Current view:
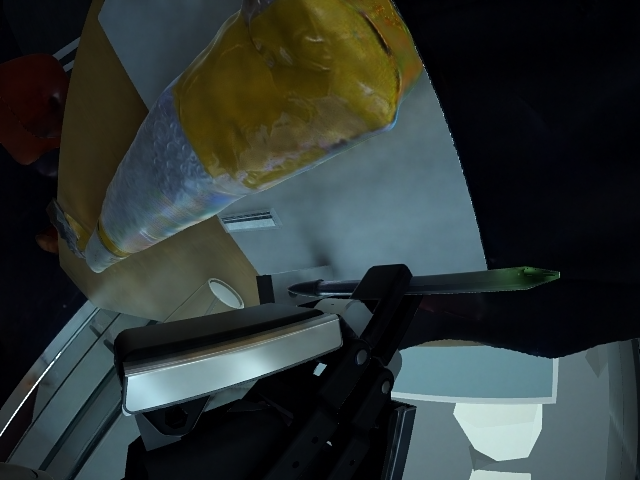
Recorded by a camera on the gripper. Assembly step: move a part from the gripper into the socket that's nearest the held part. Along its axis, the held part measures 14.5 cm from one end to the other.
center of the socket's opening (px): [293, 291]
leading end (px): [288, 288]
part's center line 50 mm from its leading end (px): [347, 286]
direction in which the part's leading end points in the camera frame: [-0.66, 0.14, 0.74]
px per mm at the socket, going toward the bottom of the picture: 1.6
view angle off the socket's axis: 43°
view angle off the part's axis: 35°
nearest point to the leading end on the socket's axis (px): [297, 291]
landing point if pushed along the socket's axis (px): [284, 288]
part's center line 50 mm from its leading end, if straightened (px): [355, 284]

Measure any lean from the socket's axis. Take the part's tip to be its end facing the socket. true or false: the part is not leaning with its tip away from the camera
false

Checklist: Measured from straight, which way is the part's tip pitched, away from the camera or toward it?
The tip is pitched 7° away from the camera.

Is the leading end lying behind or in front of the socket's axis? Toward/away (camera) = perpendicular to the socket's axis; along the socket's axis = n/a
in front

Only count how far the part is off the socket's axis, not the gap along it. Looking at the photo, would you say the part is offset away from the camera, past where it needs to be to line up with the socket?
No

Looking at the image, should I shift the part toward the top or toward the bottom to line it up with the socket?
Shift it toward the bottom of the image.

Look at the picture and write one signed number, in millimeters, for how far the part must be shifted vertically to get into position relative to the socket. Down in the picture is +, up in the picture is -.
+2 mm
